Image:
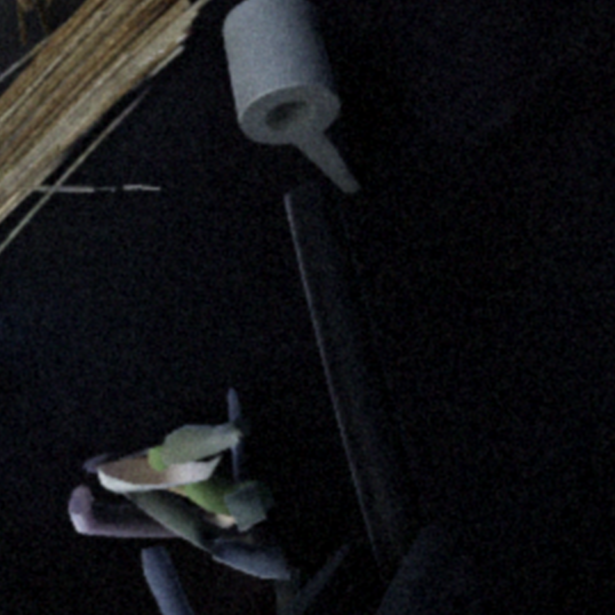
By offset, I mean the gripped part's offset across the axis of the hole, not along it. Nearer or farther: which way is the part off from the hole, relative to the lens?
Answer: Farther

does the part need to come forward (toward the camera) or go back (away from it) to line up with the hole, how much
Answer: forward, 2.0 mm

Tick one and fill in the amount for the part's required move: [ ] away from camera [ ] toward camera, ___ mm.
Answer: Toward camera, 2.0 mm
